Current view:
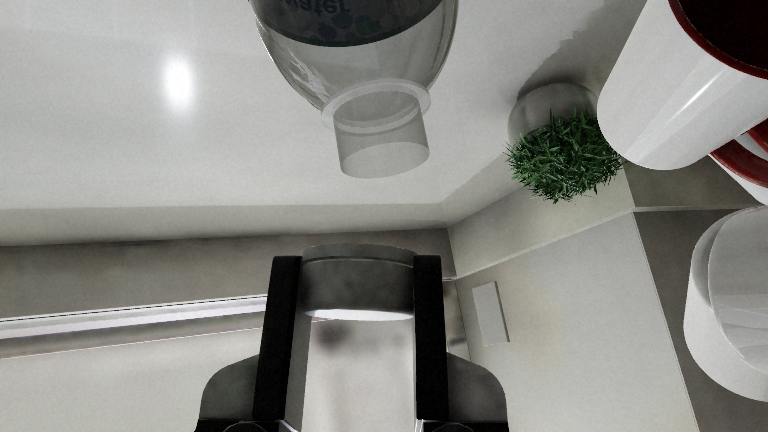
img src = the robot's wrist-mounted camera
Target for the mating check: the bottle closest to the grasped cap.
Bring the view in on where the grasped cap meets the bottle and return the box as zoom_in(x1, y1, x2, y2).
zoom_in(190, 30, 560, 400)
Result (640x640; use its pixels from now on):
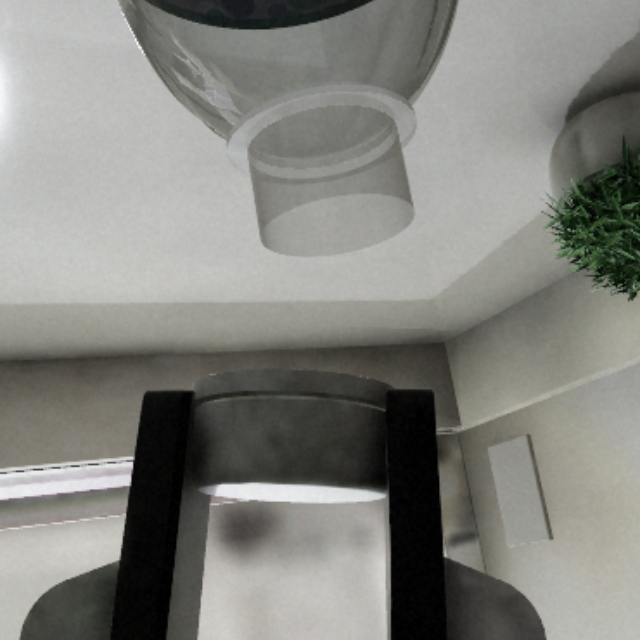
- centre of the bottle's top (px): (322, 144)
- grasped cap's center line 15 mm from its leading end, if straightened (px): (311, 493)
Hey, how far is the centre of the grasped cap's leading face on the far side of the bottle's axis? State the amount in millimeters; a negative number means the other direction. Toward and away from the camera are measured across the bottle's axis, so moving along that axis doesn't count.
-7
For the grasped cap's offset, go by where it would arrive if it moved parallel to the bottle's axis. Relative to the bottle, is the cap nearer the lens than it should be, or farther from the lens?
Nearer
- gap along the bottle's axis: 42 mm
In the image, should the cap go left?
No
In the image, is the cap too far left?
Yes
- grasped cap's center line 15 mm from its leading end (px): (291, 494)
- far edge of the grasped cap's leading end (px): (302, 409)
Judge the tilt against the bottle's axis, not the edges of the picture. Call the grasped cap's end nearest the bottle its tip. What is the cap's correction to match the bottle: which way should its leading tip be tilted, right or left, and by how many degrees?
Left, 11.2 degrees
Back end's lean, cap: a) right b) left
b
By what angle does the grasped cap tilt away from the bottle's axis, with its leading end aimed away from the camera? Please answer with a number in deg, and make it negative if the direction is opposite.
0.4
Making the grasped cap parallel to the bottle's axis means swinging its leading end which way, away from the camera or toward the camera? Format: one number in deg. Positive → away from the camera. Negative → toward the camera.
-0.4
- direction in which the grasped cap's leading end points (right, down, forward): [0.03, -0.96, 0.27]
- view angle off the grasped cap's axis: 78.8°
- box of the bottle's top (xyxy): [227, 94, 417, 186]
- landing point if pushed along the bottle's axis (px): (256, 135)
